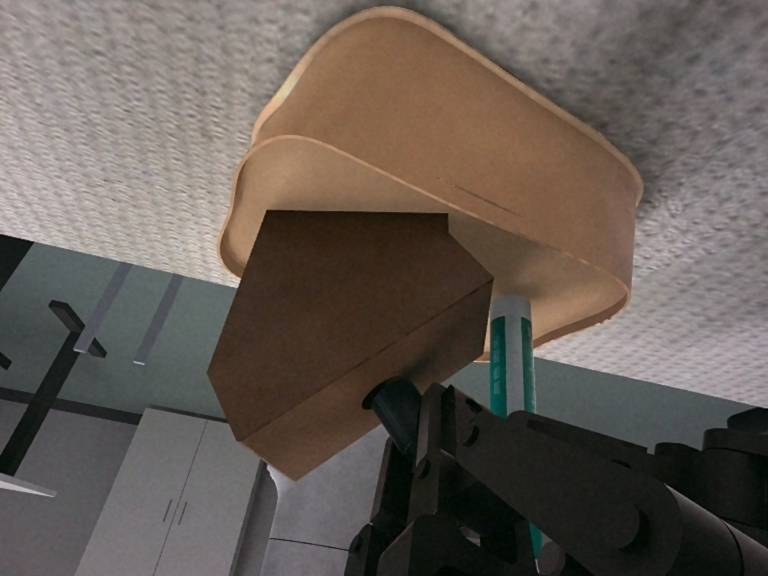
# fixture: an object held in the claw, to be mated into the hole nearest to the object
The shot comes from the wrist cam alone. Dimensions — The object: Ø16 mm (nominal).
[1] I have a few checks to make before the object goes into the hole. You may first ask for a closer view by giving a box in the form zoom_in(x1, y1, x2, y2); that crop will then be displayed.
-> zoom_in(330, 350, 430, 450)
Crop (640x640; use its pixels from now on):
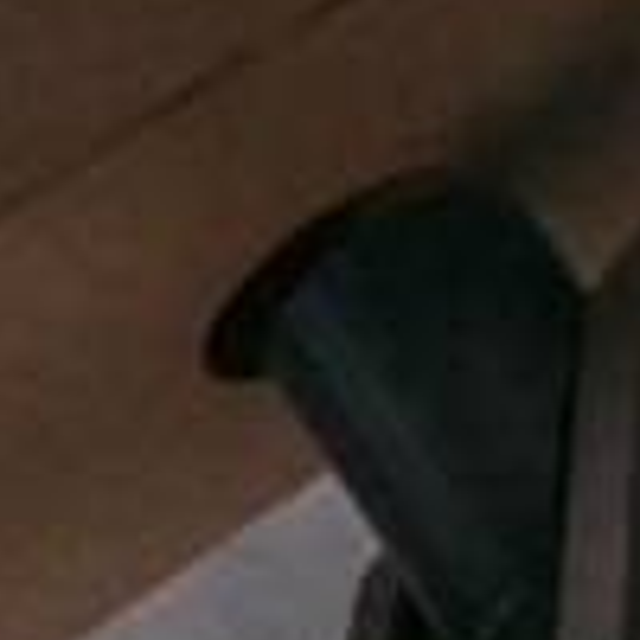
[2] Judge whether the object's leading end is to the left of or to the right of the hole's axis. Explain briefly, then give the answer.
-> Leading end at [395, 286], hole at [344, 274]
Gap along the axis ≈ 1.6 mm
Pushed straight in, it lands at [378, 262]
Its miss has a component of 35.6 px to the right
Scale that way ≈ 19.27 px/mm
Offset = 35.6 / 19.27 = 1.8 mm
Answer: Right
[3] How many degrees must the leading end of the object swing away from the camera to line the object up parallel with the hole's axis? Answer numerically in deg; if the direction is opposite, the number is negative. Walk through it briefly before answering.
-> If it were straight, the object would be seen about 70° from end-on
It's seen about 64° from end-on
Its back end leans 70 - 64 = 6° nearer to the camera, so its leading end points further from the camera
Answer: -6
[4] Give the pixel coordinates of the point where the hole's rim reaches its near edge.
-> [307, 222]
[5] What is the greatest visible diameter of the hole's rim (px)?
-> 335
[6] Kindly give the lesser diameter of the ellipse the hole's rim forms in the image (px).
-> 121
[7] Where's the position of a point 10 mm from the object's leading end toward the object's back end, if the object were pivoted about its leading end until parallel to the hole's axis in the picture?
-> [503, 442]
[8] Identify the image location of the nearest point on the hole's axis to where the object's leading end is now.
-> [360, 299]
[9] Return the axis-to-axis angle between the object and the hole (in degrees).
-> 6
